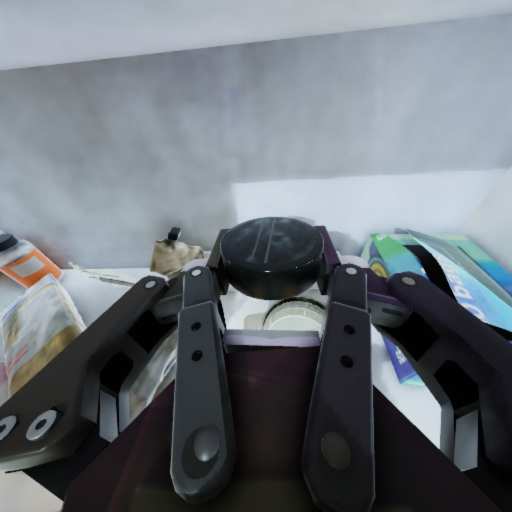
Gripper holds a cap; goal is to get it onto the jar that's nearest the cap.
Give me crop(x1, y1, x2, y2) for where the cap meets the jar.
crop(160, 200, 420, 460)
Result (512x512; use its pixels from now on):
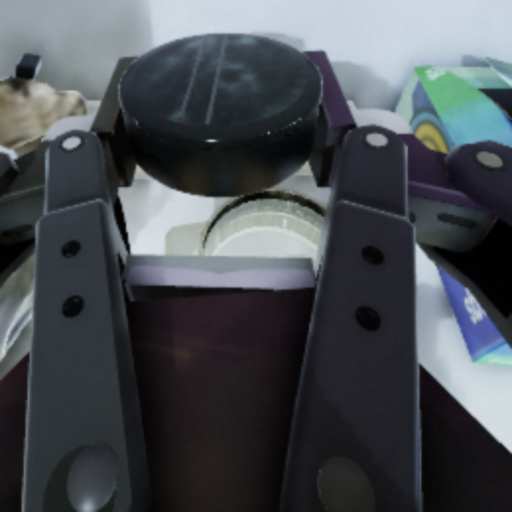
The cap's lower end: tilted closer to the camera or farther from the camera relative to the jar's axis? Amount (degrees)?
Closer, 7 deg
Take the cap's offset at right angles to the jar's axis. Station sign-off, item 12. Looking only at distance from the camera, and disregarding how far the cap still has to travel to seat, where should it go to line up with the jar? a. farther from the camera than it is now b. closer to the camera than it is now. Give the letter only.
b
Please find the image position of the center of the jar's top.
(280, 257)
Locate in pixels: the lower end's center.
(219, 128)
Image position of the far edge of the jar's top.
(280, 187)
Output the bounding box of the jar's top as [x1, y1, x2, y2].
[197, 187, 371, 355]
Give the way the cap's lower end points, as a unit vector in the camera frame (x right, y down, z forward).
[0.08, 0.81, 0.59]
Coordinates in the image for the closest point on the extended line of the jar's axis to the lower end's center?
(290, 210)
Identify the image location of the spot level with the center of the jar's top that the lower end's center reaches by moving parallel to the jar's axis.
(220, 178)
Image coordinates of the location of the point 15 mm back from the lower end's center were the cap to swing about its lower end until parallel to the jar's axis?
(219, 90)
